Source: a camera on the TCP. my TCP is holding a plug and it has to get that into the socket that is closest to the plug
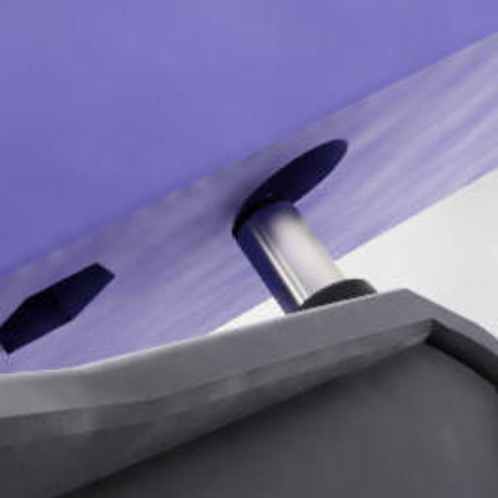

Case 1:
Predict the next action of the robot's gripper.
Swing the plug's tail end 13° farther from the camera, pivoting on its leading end. Shift the plug 3.6 mm right and 4.5 mm farther from the camera. Then guide it straight in.
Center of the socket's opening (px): (291, 184)
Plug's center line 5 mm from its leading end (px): (291, 260)
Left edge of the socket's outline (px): (233, 227)
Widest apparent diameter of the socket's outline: 142 px
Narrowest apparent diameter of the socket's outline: 36 px
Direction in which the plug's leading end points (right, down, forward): [-0.52, -0.75, 0.42]
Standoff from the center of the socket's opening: 1.6 mm
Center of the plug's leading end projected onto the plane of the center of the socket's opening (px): (247, 199)
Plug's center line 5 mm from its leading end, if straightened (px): (294, 263)
